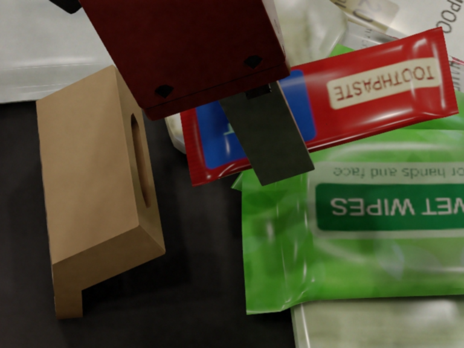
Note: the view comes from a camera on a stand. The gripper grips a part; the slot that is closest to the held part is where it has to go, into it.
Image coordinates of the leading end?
(183, 139)
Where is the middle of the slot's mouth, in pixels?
(140, 159)
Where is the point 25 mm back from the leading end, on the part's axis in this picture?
(247, 122)
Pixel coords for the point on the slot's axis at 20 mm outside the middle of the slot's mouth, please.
(185, 139)
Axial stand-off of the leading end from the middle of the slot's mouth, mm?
21 mm
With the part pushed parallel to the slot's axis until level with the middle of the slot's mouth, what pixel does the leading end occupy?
(136, 161)
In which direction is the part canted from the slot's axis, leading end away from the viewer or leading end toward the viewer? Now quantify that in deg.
10° toward
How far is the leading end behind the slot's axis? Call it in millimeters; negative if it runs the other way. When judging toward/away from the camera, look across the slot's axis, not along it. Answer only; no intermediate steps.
-6
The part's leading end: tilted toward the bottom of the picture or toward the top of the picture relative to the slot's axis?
Up
